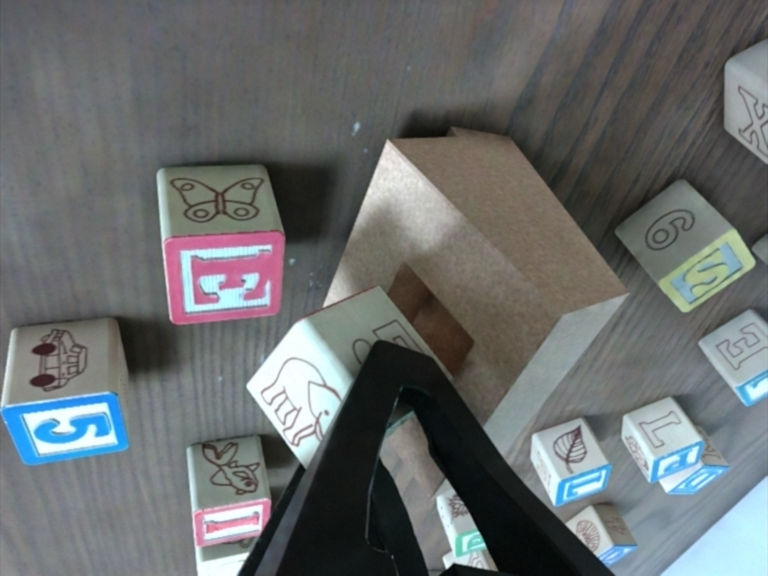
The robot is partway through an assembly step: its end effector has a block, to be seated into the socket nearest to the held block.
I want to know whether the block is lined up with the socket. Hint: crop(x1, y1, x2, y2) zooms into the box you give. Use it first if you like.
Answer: crop(180, 210, 530, 560)
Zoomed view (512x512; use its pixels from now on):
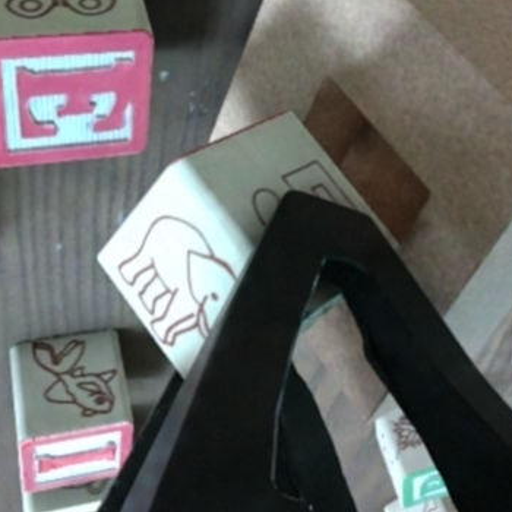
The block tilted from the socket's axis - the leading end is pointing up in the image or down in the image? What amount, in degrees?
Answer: Up, 9°
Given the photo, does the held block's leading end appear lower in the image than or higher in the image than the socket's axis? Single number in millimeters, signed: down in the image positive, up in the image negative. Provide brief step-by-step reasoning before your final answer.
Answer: Leading end at (301, 220), socket at (344, 189)
Gap along the axis ≈ 11.3 mm
Pushed straight in, it lands at (348, 205)
Its miss has a component of 16.7 px down in the image
Scale that way ≈ 5.47 px/mm
Offset = 16.7 / 5.47 = 3.1 mm
So: 3.1
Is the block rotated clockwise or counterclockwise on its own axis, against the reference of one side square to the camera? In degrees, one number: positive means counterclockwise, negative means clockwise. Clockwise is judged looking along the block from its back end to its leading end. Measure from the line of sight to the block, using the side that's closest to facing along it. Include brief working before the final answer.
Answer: Across its leading end, its midline runs from (250, 155) to (355, 288)
Square to the camera, that would run from (258, 147) to (345, 295)
So it's rolled about 11° counterclockwise
So: 11
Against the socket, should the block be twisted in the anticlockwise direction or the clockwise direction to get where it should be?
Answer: anticlockwise
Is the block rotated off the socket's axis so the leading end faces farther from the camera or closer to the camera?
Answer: Farther
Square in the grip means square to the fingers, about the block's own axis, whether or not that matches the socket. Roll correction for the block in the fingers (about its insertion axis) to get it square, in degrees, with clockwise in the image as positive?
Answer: -7°
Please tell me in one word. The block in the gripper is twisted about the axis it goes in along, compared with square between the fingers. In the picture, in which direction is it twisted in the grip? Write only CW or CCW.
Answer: CW
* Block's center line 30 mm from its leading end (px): (186, 289)
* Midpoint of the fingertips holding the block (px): (281, 270)
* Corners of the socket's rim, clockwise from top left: (326, 72), (432, 192), (362, 304), (273, 187)
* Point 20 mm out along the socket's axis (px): (258, 215)
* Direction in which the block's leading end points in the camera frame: [0.58, -0.26, 0.77]
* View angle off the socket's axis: 50°
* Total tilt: 15°
